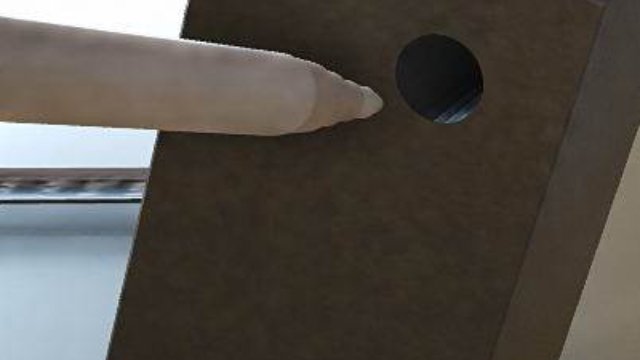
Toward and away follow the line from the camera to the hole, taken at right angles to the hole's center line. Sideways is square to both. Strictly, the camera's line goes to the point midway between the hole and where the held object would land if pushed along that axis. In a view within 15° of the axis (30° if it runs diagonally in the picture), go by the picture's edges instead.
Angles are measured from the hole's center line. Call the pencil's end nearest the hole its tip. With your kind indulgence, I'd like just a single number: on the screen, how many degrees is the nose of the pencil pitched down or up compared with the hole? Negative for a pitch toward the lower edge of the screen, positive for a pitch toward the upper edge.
-21°

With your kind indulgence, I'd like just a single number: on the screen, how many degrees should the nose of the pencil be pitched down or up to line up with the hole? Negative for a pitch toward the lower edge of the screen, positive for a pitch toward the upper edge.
+21°

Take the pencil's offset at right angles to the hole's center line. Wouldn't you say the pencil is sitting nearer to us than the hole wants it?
No

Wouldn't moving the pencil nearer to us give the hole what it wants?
Yes
